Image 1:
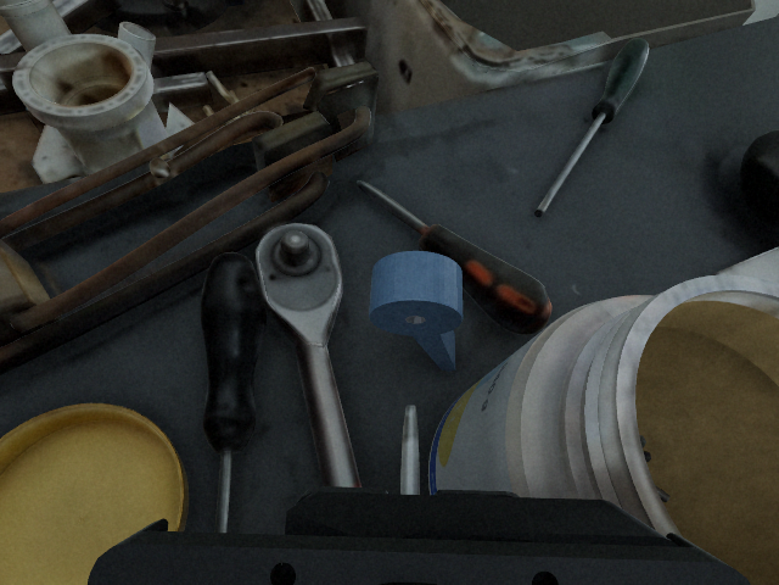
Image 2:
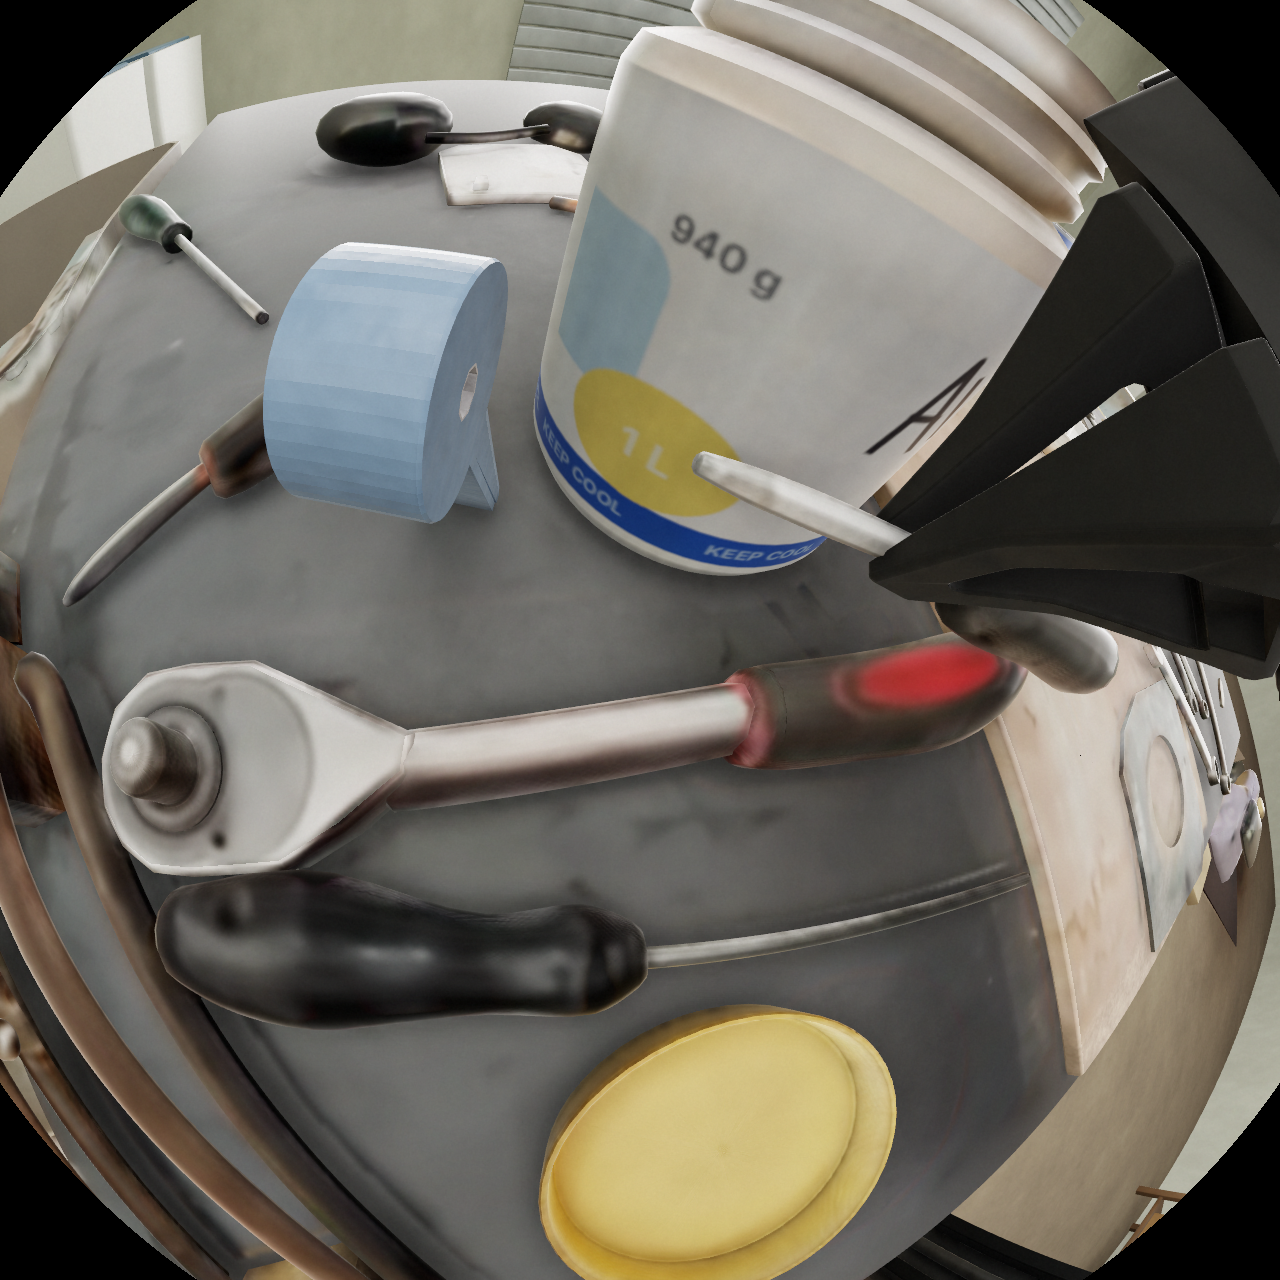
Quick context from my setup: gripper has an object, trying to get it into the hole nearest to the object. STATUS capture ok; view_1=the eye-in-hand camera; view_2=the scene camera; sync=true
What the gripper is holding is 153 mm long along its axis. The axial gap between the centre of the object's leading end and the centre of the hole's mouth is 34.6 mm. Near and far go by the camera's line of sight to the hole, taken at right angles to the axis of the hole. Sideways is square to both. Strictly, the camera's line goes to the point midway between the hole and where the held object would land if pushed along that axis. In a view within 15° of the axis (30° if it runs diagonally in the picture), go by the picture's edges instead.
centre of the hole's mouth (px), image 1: (415,319)
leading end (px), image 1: (410,404)
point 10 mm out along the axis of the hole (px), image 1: (414,342)
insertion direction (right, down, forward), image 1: [0.05, -0.90, 0.44]
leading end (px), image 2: (695,461)
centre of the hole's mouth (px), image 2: (468,392)
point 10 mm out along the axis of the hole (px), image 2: (536,406)
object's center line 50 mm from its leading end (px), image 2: (915,560)
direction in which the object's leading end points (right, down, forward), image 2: [-0.91, -0.22, -0.36]
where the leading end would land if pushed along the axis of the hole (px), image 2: (467,404)
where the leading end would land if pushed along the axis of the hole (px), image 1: (413,321)

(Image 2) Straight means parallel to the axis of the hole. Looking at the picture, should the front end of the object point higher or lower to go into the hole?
lower

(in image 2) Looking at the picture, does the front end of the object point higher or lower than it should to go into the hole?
higher

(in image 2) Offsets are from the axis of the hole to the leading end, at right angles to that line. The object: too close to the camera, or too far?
Too far

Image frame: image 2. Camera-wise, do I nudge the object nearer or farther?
nearer

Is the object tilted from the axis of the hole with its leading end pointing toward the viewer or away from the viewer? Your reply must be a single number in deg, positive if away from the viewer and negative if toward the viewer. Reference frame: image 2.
-8

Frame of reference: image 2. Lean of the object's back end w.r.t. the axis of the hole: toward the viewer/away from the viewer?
away

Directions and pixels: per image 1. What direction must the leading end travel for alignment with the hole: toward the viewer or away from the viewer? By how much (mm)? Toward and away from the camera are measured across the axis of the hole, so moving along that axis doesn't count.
toward, 2.0 mm

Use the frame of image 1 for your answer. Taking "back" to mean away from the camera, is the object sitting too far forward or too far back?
too far back
